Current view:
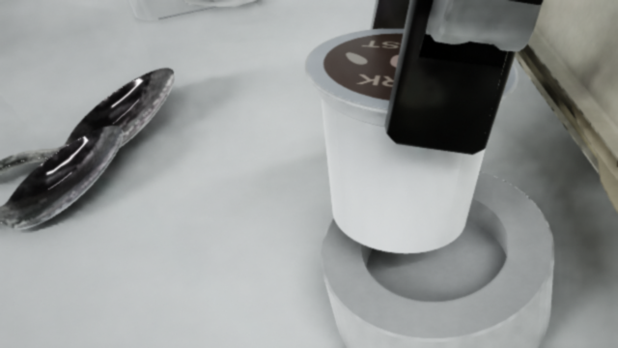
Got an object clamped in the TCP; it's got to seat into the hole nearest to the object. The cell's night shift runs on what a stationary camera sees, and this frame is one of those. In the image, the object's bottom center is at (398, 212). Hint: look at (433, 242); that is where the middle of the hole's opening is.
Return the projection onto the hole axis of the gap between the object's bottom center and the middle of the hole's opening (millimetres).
5.8 mm
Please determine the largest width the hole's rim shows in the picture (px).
147 px
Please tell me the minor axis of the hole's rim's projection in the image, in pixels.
110 px
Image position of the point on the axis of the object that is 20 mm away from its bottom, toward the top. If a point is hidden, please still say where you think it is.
(403, 150)
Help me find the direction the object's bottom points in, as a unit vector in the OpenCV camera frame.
[0.00, 0.85, 0.53]
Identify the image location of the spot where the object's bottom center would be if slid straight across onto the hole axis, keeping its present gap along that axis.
(431, 228)
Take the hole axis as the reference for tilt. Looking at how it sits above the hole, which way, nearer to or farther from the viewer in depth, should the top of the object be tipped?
Toward the viewer
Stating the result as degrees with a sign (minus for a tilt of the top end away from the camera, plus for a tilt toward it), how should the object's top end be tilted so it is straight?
+11°
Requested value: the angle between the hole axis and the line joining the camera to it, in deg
41°
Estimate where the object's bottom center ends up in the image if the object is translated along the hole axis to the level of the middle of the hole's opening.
(400, 226)
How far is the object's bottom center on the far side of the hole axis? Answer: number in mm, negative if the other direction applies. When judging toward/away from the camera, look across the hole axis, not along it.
7.3
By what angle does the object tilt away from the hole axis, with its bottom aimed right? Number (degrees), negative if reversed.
-10
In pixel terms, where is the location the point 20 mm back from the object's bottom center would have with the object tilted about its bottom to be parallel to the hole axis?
(390, 159)
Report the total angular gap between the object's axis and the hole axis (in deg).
15°
